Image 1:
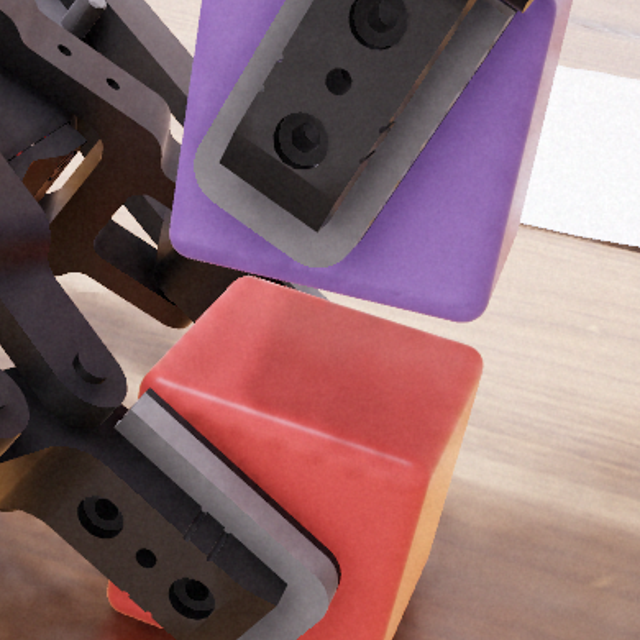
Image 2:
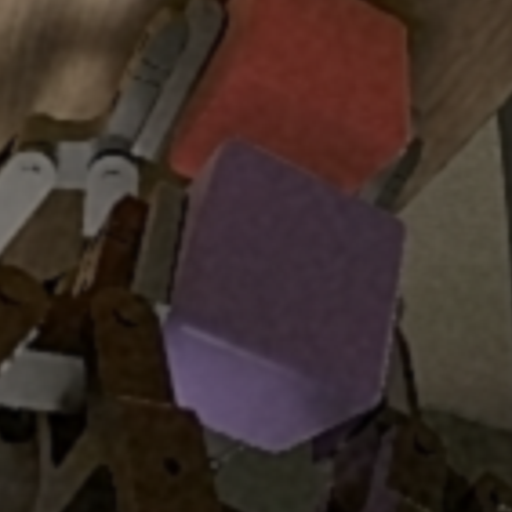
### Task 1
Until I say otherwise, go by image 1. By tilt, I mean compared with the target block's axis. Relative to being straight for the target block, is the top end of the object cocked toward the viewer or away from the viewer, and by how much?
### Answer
Away from the viewer, 6°
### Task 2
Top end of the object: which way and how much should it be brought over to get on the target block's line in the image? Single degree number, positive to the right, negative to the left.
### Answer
2°
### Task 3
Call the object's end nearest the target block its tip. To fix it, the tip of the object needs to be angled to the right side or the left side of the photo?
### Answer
It needs to be angled to the left side.
